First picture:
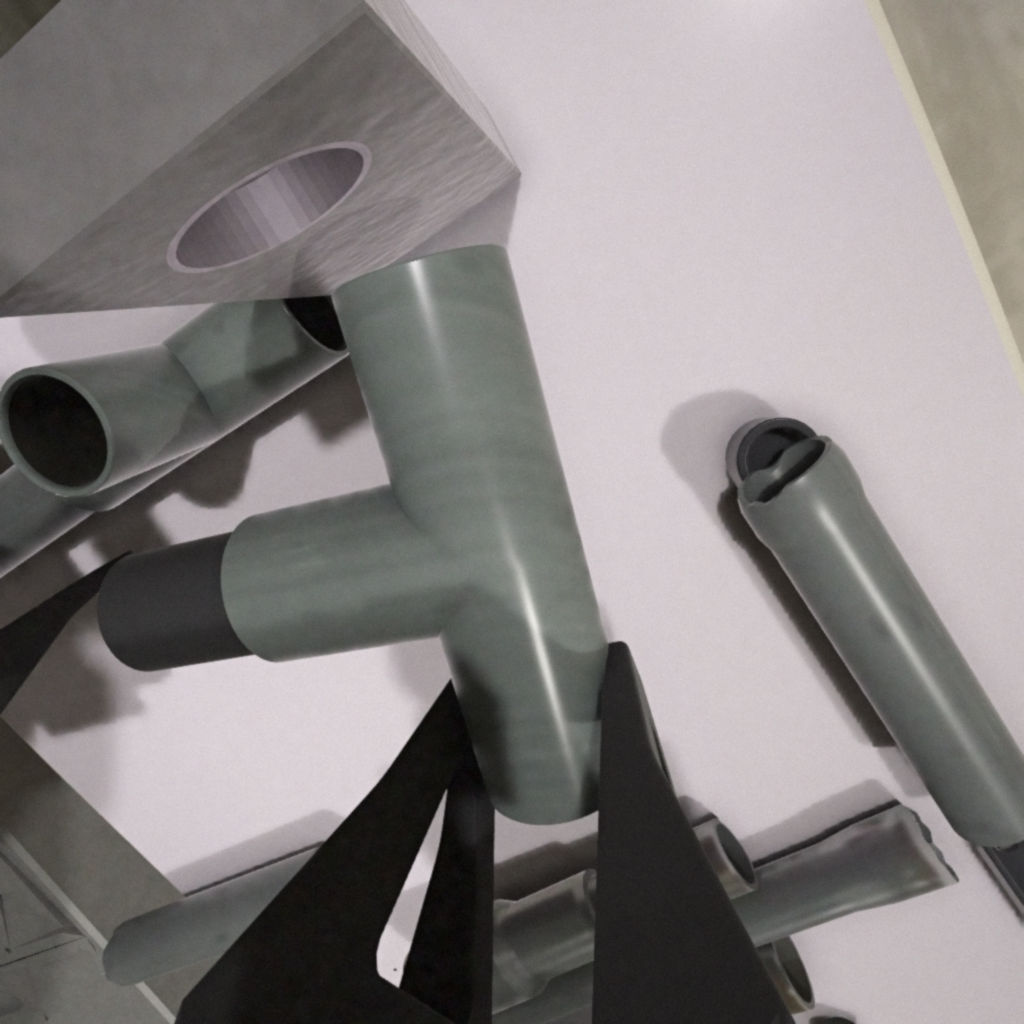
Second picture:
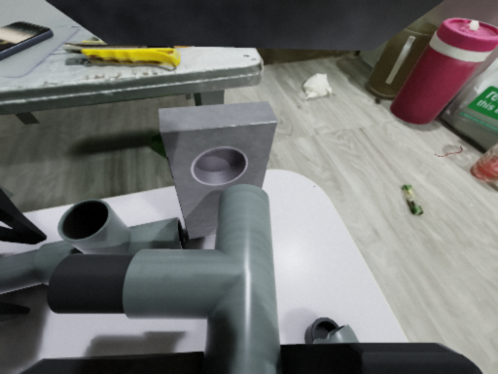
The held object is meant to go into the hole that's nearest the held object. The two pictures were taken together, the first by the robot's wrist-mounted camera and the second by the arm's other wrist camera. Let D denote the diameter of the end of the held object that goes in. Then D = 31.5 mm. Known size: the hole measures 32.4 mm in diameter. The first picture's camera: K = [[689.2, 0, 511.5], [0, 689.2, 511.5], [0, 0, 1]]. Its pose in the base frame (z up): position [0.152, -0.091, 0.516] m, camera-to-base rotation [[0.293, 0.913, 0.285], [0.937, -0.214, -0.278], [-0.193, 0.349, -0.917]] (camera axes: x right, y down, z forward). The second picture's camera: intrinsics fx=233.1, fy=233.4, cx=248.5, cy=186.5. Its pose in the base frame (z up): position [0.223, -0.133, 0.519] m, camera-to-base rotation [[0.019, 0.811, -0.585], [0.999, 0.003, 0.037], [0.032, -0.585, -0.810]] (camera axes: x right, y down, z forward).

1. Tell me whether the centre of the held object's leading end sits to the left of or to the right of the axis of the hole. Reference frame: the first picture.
Right

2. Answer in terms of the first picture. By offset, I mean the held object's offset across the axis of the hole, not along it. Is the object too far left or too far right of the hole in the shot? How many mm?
Right, 15.5 mm

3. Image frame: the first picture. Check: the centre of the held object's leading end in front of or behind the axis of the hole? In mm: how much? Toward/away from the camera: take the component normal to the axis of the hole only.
Behind, 9.9 mm

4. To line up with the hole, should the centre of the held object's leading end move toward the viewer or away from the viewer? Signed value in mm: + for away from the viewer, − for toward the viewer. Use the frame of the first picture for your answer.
-9.9
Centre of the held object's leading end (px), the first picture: (419, 271)
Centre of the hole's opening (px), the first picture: (273, 211)
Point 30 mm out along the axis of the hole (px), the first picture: (378, 381)
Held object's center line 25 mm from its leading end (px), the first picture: (458, 411)
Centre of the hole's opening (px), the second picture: (220, 167)
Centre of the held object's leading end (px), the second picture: (244, 199)
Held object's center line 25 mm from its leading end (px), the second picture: (243, 235)
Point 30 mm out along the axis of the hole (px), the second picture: (230, 208)
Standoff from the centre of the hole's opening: 17.2 mm
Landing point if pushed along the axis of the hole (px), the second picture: (238, 178)
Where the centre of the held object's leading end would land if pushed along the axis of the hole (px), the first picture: (365, 179)
